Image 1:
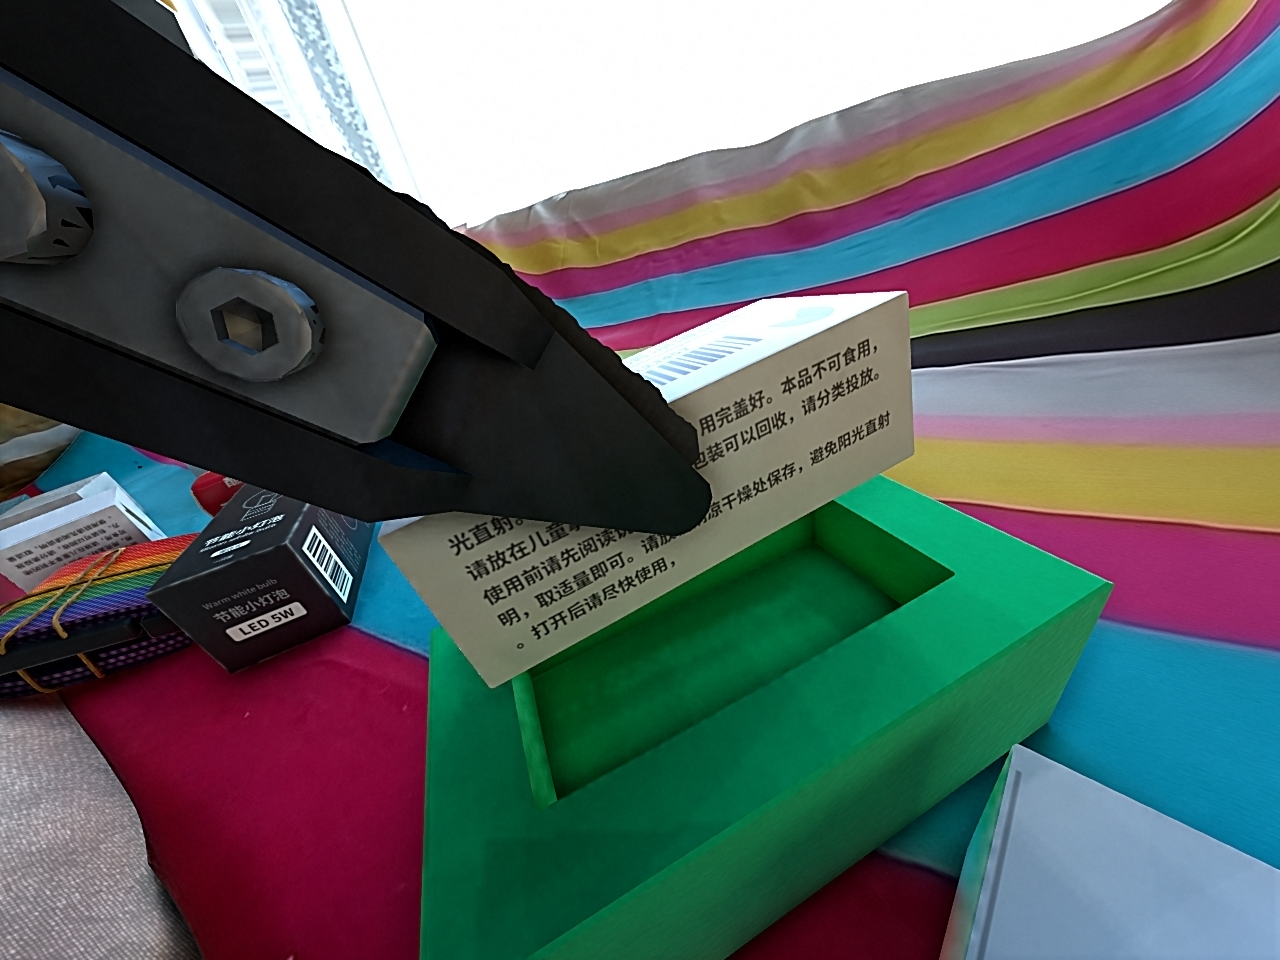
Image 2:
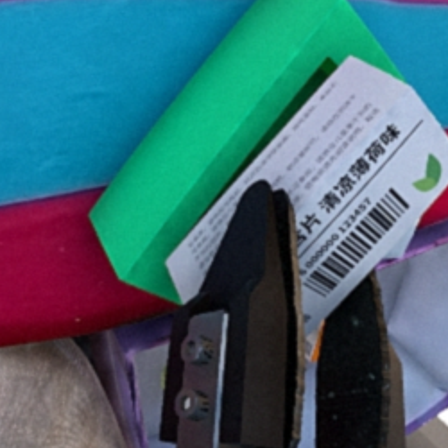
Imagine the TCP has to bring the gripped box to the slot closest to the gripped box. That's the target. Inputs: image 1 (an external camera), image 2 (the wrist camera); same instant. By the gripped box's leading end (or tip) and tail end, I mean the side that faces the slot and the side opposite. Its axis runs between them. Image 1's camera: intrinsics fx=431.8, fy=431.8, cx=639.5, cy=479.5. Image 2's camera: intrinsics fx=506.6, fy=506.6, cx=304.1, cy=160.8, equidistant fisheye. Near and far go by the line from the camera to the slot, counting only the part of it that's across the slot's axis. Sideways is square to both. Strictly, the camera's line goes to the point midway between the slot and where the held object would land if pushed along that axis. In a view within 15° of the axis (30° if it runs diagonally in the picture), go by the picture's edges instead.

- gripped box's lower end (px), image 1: (678,516)
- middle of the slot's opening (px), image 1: (714,603)
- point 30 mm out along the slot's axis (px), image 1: (690,460)
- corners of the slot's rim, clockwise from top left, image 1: (502,628), (812,487), (958,573), (534,815)
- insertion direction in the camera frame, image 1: [0.21, 0.84, 0.50]
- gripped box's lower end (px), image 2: (292,190)
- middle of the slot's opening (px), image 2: (283,180)
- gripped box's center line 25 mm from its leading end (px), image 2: (338,239)
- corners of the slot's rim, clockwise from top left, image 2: (328,54), (380,116), (245,289), (171,254)
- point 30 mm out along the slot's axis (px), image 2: (343,228)
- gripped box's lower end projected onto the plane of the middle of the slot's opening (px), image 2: (265,168)
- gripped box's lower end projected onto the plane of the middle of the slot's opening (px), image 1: (690,575)
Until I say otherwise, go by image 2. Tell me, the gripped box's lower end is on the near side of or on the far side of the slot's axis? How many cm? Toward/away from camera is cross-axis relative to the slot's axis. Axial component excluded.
near side, 0.9 cm
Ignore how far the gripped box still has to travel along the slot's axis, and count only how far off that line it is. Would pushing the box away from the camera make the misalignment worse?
No
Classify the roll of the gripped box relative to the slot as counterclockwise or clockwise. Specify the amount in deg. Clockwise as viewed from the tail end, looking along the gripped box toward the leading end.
clockwise, 1°
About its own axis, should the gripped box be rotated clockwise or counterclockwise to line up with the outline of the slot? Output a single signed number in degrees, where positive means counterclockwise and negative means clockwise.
+1
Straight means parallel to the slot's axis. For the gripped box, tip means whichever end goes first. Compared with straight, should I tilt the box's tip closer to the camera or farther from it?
Closer to the camera.
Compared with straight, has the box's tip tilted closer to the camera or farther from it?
Farther from the camera.
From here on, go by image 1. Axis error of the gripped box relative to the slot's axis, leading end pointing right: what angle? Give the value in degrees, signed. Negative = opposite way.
+7
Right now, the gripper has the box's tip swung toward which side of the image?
Right
